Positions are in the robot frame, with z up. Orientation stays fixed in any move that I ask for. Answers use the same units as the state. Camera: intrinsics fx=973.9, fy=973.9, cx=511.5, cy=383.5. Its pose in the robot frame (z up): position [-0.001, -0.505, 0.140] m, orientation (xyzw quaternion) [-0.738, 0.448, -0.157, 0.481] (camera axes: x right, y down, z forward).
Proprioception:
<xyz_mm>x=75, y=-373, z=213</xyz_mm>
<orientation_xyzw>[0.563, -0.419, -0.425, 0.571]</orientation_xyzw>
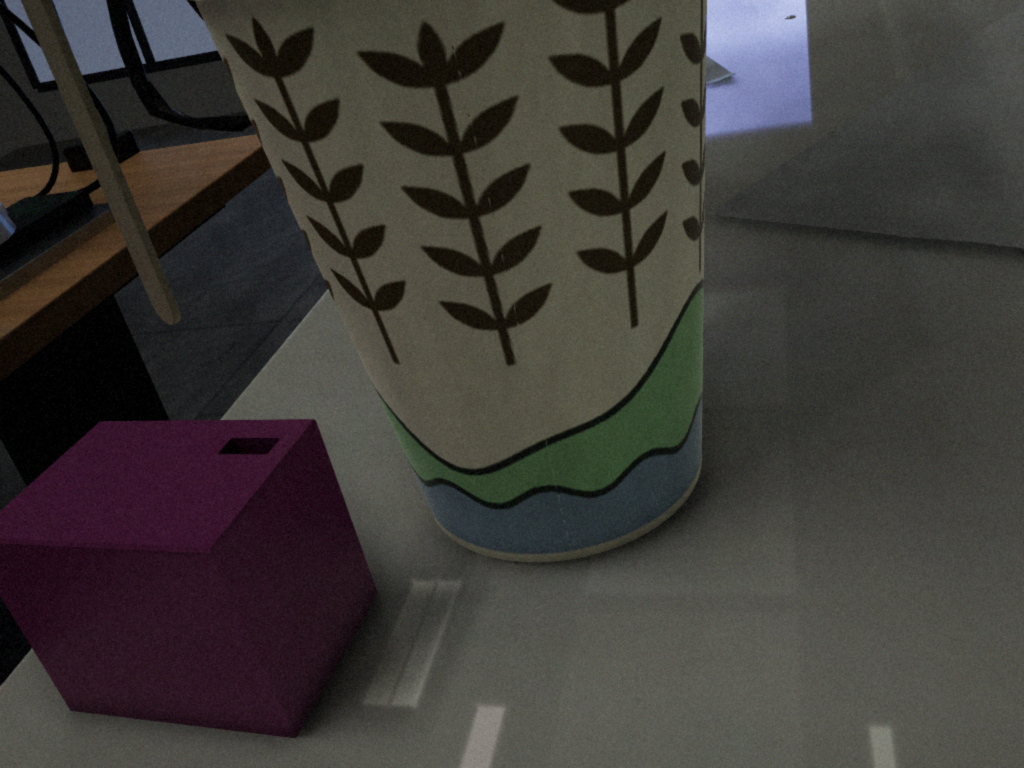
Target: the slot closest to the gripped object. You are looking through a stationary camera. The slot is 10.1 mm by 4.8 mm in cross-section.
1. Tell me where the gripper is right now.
x=75, y=-373, z=213
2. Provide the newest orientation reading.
[0.563, -0.419, -0.425, 0.571]
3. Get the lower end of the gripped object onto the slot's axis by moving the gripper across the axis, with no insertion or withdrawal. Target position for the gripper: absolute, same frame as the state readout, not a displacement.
x=78, y=-375, z=213
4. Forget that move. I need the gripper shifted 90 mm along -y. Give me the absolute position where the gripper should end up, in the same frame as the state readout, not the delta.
x=75, y=-463, z=213
